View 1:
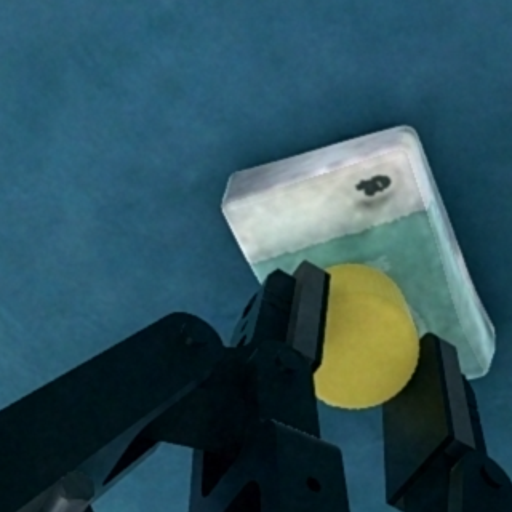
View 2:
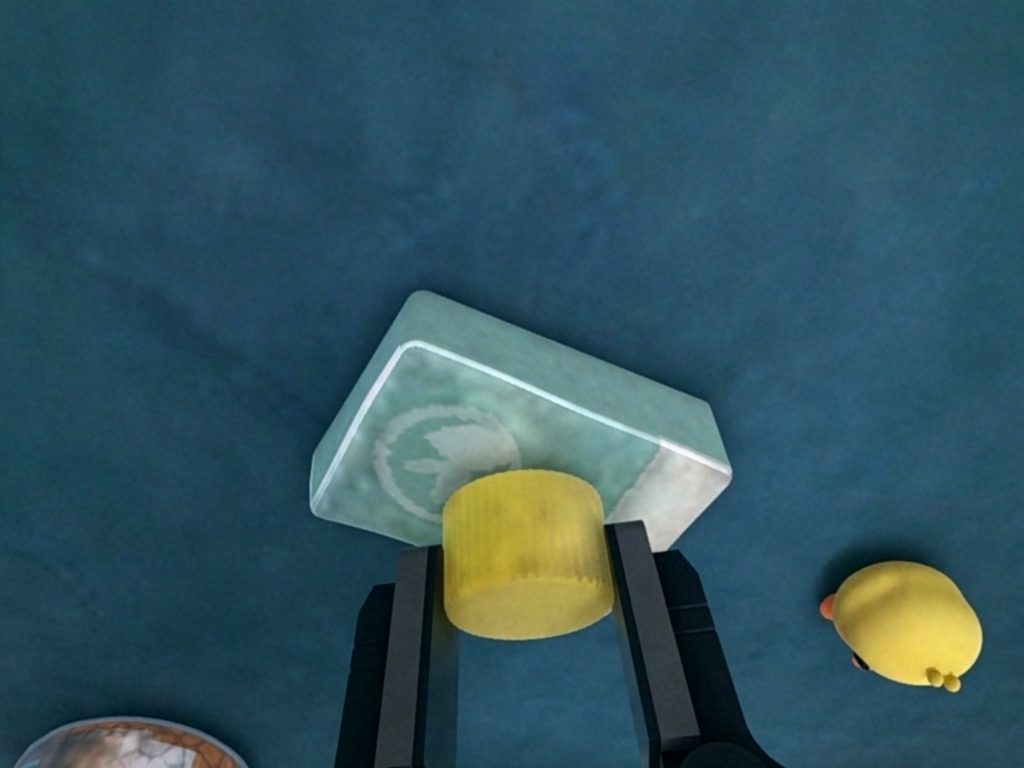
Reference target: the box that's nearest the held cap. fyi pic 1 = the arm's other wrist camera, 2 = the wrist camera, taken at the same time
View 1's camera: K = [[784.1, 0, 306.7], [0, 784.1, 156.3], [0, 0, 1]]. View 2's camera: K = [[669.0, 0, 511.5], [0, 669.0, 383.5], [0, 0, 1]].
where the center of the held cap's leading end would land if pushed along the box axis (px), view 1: (350, 303)
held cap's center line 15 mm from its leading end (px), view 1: (355, 344)
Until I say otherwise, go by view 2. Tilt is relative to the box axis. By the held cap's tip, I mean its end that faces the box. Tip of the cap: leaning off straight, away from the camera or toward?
Toward
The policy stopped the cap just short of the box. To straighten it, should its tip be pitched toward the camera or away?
Its tip should be pitched away from the camera.
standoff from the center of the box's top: 6 mm
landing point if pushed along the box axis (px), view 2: (520, 487)
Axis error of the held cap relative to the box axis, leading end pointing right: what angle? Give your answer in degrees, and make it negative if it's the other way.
0
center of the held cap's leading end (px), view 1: (349, 318)
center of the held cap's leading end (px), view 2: (522, 510)
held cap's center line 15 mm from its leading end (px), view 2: (528, 586)
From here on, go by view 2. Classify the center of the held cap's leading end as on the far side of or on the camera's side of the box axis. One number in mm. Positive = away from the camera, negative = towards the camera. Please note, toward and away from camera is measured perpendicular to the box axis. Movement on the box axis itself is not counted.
-4
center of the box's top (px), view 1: (360, 294)
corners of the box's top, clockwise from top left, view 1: (217, 205), (404, 148), (494, 376), (324, 413)
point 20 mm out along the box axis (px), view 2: (526, 582)
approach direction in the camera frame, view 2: [-0.04, -0.56, 0.83]
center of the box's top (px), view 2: (521, 502)
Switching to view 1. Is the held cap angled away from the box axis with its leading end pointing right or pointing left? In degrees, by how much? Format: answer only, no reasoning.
left, 9°
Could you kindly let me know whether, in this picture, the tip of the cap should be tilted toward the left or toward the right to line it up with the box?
The tip should be tilted toward the right.
